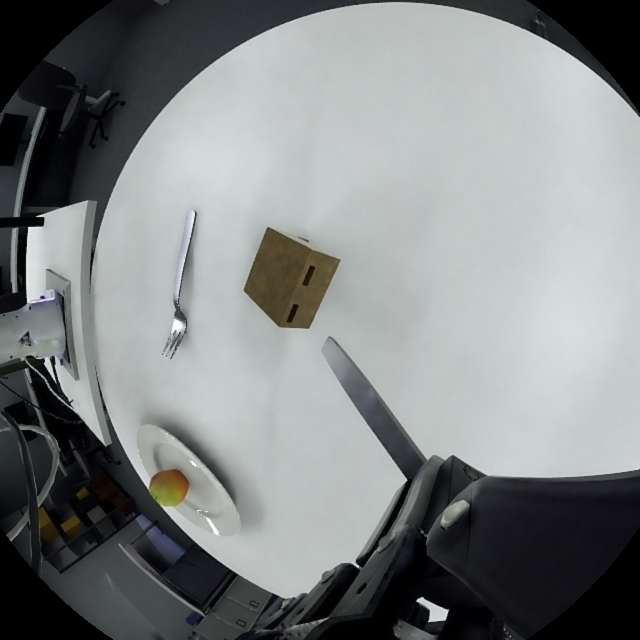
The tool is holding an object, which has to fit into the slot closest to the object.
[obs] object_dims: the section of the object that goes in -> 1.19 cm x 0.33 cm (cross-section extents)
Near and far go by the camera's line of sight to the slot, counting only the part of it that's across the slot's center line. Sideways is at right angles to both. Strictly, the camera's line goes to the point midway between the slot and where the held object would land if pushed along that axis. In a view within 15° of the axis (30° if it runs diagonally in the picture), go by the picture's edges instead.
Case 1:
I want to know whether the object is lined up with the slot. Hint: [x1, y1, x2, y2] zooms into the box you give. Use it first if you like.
[220, 270, 380, 430]
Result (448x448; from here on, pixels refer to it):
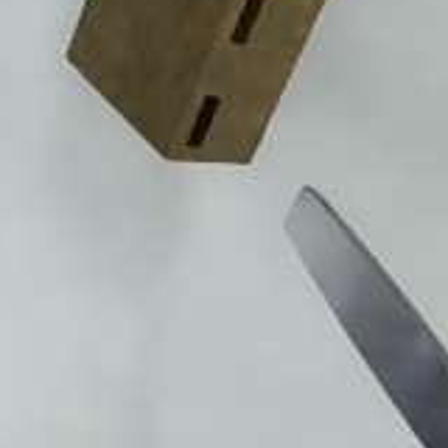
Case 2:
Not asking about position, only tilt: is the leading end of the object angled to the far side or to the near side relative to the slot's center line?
Far side
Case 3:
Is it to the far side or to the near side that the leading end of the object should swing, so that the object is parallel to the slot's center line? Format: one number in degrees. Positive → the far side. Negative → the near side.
-20
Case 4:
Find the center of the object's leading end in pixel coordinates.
[298, 206]
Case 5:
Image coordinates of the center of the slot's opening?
[203, 122]
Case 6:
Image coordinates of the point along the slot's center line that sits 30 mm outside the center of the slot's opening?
[283, 193]
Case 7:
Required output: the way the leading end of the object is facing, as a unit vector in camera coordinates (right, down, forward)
[-0.34, -0.43, 0.84]
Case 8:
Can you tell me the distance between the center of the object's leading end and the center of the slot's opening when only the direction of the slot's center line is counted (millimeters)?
35 mm
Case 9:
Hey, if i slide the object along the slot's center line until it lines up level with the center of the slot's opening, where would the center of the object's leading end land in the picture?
[202, 122]
